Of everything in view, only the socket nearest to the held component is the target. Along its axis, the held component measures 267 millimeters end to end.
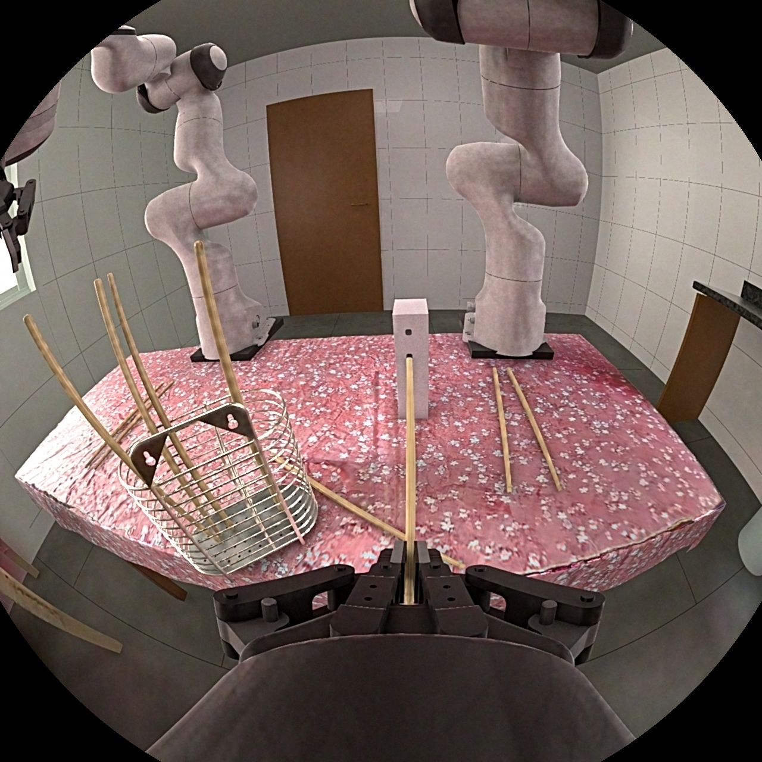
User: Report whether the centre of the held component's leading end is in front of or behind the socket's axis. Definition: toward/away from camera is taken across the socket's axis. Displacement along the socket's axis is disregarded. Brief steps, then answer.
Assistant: Leading end at (409,359), socket at (409,356)
Gap along the axis ≈ 14.5 mm
Pushed straight in, it lands at (409,353)
Its miss has a component of 3.1 px toward the viewer
Scale that way ≈ 0.73 px/mm
Offset = 3.1 / 0.73 = 4.2 mm
Answer: in front

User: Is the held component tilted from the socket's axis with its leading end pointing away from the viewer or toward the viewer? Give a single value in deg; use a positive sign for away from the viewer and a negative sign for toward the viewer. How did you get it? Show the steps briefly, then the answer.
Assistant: If it were straight, the held component would be seen about 29° from end-on
It's seen about 28° from end-on
Its tail end leans 29 - 28 = 1° toward the viewer, so its leading end points away from the viewer
Answer: 1

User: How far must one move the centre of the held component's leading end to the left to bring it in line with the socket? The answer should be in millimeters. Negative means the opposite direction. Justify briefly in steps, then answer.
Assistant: Leading end at (409,359), socket at (409,356)
Gap along the axis ≈ 14.5 mm
Pushed straight in, it lands at (409,353)
Its miss has a component of 0.0 px to the right
Scale that way ≈ 0.82 px/mm
Offset = 0.0 / 0.82 = 0.0 mm
Answer: 0.0

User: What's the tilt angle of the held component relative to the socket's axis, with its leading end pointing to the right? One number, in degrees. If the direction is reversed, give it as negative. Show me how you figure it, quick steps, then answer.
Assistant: Leading end at (409,359)
50 mm back along its center line: (409,382)
If it were straight, that would be at (408,382)
The difference has a component of 0.9 px to the right
At about 0.97 px/mm, that's 0.9 / 0.97 = 0.9 mm
Its tail end leans asin(0.9 / 50) = 1° that way, so its leading end points to the left
Answer: -1
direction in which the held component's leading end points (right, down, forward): [0.07, -0.54, 0.84]
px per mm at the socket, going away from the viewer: 0.7
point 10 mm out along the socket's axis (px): (409,360)
